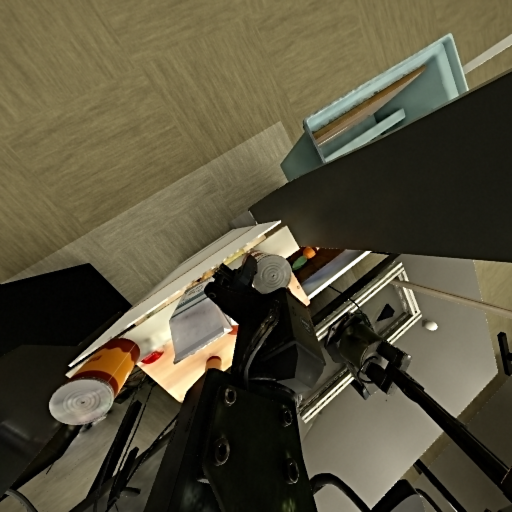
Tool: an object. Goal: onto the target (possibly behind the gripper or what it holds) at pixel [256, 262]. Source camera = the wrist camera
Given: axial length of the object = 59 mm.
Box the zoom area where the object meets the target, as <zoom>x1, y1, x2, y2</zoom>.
<zoom>190, 180, 350, 340</zoom>
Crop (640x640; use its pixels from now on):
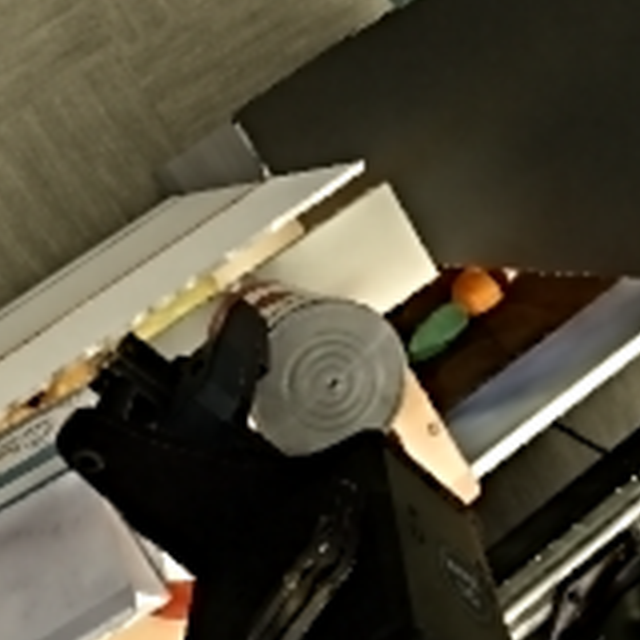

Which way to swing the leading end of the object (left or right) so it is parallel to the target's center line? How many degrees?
1° right

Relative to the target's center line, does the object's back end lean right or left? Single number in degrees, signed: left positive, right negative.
-1

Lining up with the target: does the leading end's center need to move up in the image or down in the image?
Up

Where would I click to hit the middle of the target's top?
(266, 331)

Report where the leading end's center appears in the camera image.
(266, 341)

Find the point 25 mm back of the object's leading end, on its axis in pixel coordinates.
(288, 356)

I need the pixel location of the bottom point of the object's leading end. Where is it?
(266, 401)

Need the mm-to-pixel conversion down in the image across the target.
2.9

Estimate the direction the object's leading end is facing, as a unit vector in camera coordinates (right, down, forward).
[-0.26, -0.12, 0.96]

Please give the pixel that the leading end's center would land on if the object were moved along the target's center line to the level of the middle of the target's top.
(266, 340)
